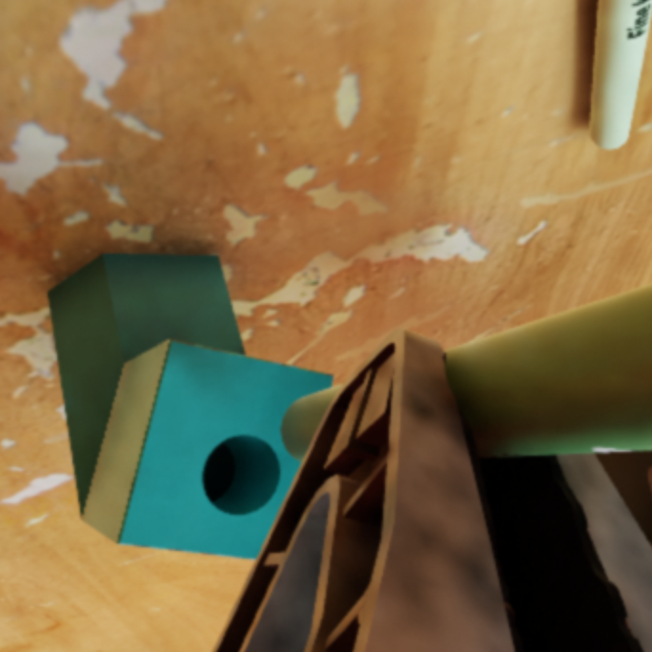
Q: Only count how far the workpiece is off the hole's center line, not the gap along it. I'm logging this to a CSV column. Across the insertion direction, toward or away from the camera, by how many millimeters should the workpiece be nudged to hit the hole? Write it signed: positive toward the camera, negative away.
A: 5.1
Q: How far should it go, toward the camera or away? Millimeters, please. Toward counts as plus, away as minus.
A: +5.1 mm
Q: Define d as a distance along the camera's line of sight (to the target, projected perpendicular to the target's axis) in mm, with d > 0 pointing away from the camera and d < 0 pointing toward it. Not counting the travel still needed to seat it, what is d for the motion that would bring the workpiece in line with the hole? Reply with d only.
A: -5.1
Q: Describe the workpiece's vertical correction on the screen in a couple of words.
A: Move it down
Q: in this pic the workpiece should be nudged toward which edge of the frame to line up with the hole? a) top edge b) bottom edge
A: b
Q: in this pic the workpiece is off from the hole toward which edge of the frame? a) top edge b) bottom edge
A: a
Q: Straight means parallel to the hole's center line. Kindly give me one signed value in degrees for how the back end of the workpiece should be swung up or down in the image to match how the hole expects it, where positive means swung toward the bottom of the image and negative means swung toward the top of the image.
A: +3°
